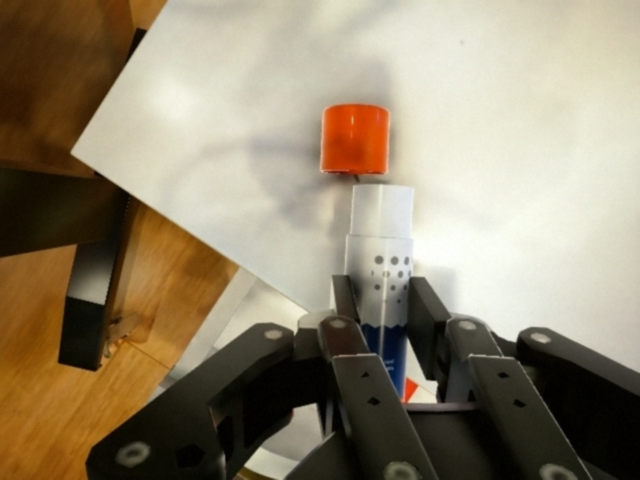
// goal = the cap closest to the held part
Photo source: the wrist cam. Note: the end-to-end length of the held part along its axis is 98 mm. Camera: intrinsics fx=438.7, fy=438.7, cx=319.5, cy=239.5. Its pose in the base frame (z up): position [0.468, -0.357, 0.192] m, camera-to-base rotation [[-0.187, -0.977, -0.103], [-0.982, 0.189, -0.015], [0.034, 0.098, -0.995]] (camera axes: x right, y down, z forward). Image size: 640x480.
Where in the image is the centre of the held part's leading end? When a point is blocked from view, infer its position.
(383, 187)
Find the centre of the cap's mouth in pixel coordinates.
(353, 172)
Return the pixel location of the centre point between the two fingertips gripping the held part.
(376, 299)
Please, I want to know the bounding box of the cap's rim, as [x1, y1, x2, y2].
[323, 170, 384, 174]
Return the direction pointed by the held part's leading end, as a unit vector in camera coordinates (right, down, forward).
[0.06, -1.00, -0.03]
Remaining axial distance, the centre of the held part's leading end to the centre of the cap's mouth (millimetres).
5.7 mm
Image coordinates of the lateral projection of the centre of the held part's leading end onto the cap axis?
(353, 186)
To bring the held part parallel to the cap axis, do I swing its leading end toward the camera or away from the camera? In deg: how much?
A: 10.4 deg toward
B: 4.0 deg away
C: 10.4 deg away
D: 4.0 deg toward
D
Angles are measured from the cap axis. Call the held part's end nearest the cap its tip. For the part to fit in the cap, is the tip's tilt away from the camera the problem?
Yes
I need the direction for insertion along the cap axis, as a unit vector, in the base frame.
[0.98, -0.22, 0.00]
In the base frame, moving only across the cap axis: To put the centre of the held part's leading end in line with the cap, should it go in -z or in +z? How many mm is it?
Can't tell exactly from this view: somewhere between 9.0 mm -z and 5.0 mm +z. A closer look or another angle would help.
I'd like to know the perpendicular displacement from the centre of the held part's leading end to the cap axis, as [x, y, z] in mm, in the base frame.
[2.5, 11.0, -5.8]
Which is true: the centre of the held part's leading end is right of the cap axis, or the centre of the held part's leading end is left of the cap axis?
Right
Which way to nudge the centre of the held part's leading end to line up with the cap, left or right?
Left
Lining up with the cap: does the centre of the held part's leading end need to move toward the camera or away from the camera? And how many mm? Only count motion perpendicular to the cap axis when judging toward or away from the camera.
Unclear from this view: somewhere between 2.0 mm toward and 24.0 mm away. A closer look or another angle would help.
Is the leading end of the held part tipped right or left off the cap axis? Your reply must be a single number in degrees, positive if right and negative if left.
0.8
